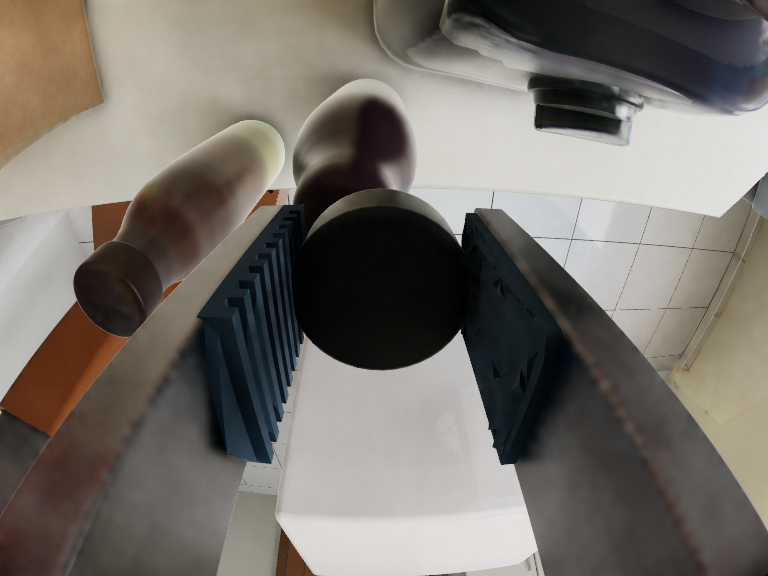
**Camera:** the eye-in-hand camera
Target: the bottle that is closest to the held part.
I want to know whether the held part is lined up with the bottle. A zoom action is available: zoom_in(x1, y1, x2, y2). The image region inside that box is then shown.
zoom_in(270, 160, 540, 430)
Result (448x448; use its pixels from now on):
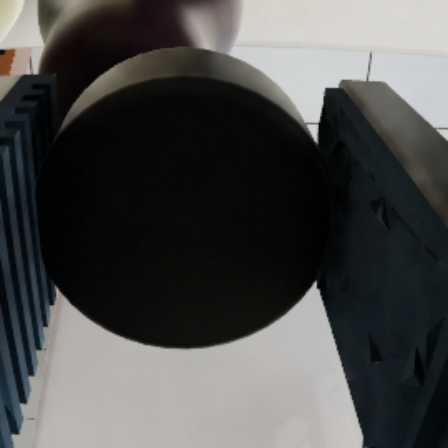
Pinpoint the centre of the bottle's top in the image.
(116, 107)
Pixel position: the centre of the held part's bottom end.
(184, 173)
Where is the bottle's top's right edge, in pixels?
(189, 115)
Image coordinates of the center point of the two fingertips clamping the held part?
(183, 169)
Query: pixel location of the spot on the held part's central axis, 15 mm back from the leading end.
(184, 232)
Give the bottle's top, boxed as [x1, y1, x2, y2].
[46, 39, 189, 168]
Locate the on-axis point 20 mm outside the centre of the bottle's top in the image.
(101, 179)
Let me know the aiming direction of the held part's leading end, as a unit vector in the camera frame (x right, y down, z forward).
[-0.01, -0.45, 0.89]
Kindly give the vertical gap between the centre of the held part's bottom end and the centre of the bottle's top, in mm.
17.9 mm
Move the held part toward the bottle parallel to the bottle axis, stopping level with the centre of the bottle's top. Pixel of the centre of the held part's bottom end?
(184, 109)
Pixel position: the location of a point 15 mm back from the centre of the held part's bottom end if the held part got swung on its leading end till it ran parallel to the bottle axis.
(183, 250)
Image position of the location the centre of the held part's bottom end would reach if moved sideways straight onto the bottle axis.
(103, 170)
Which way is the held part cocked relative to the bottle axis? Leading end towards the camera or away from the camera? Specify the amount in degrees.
Away, 8°
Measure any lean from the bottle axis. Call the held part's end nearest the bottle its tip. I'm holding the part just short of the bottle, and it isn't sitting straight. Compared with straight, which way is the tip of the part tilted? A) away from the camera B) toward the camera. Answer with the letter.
A
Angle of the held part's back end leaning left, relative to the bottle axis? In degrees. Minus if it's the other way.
1
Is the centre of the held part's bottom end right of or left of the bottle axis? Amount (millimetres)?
Right, 9.8 mm
